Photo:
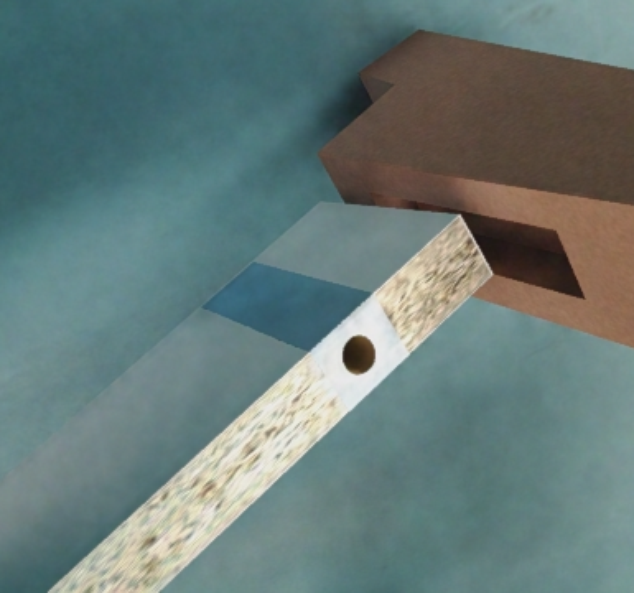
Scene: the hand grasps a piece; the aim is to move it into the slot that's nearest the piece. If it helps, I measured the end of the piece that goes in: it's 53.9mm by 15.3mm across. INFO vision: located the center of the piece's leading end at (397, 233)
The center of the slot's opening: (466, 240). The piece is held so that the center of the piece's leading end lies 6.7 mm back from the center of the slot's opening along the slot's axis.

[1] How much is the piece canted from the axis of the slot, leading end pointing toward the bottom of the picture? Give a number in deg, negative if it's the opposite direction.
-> 1
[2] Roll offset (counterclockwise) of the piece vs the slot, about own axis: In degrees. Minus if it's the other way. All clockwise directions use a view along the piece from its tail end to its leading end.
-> 7
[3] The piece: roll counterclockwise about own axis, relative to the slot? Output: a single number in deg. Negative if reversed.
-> 7
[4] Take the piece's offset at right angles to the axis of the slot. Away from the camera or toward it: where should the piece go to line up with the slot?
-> Toward it
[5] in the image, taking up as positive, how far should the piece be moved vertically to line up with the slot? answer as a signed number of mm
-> -11.5 mm
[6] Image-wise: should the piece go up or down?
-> Down
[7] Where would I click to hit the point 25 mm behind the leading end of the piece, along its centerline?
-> (319, 303)
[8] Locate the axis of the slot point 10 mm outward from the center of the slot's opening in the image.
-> (435, 269)
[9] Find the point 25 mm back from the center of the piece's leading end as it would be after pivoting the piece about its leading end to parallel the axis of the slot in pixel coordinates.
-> (320, 304)
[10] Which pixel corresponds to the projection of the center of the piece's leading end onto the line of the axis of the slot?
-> (445, 259)
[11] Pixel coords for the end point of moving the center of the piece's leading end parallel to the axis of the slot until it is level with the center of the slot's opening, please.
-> (417, 214)
